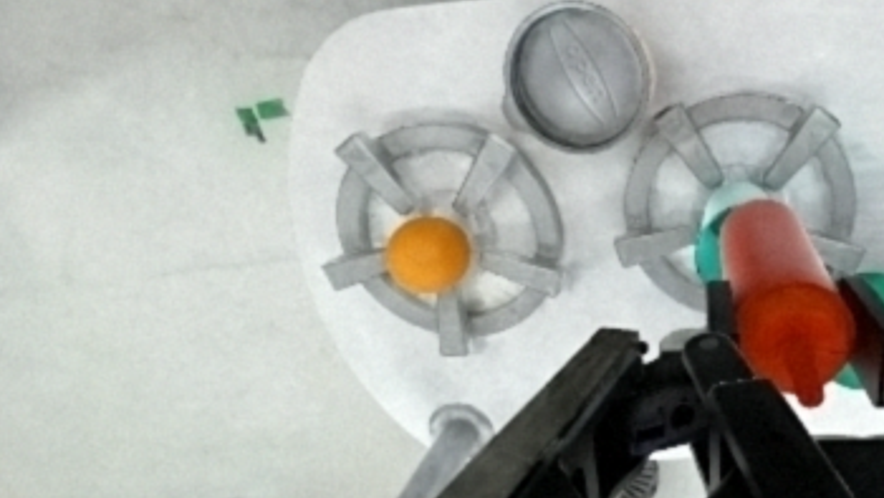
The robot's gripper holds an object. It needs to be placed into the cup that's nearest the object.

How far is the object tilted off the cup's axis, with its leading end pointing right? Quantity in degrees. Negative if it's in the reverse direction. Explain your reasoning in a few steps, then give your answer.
Leading end at [760, 238]
50 mm back along its center line: [776, 288]
If it were straight, that would be at [775, 286]
The difference has a component of 0.1 px right
At about 3.03 px/mm, that's 0.1 / 3.03 = 0.0 mm
Its tail end leans asin(0.0 / 50) = 0° that way
Answer: 0
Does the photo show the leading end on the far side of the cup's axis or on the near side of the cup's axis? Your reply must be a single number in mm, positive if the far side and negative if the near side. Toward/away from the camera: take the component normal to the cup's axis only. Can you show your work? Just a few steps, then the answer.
Leading end at [760, 238], cup at [748, 255]
Gap along the axis ≈ 16.0 mm
Pushed straight in, it lands at [757, 227]
Its miss has a component of 25.5 px to the near side
Scale that way ≈ 2.11 px/mm
Offset = 25.5 / 2.11 = 12.1 mm
Answer: -12.1
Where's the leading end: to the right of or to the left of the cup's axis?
Right
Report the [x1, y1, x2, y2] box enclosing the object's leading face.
[719, 198, 802, 277]
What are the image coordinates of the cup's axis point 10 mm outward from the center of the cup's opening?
[750, 263]
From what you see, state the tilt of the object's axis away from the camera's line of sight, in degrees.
20
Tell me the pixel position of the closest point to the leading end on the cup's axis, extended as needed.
[751, 269]
